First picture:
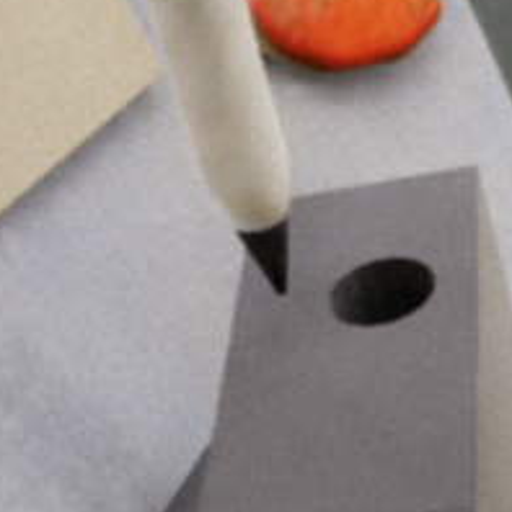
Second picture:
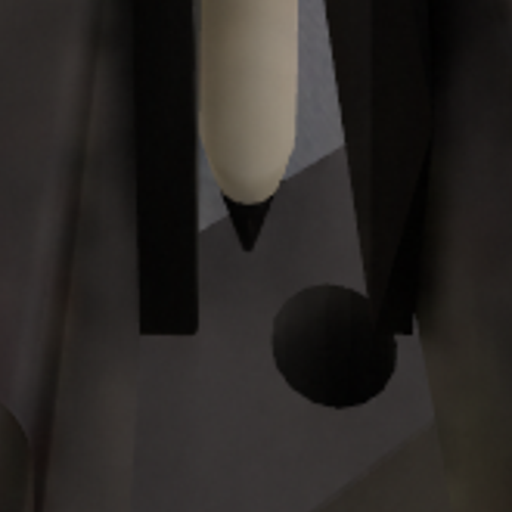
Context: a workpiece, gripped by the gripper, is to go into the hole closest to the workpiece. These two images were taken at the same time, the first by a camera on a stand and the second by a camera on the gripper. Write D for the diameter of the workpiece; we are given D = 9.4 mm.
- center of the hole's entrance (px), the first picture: [381, 291]
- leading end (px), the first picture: [283, 296]
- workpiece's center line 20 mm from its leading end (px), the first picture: [240, 153]
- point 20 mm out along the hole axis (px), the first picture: [338, 148]
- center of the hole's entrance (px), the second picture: [333, 343]
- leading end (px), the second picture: [247, 252]
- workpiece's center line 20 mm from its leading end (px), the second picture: [247, 117]
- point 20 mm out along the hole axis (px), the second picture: [337, 197]
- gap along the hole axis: 3.9 mm
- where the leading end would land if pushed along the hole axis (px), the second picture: [247, 278]
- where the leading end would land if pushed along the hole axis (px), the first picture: [292, 322]

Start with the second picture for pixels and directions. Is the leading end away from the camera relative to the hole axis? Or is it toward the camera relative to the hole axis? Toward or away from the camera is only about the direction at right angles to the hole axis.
away

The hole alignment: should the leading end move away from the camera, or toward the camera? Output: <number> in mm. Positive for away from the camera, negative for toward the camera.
-6.2

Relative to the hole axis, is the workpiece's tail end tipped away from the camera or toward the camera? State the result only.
toward

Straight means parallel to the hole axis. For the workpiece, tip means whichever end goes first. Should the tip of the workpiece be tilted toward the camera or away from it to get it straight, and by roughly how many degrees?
Toward the camera, 3°
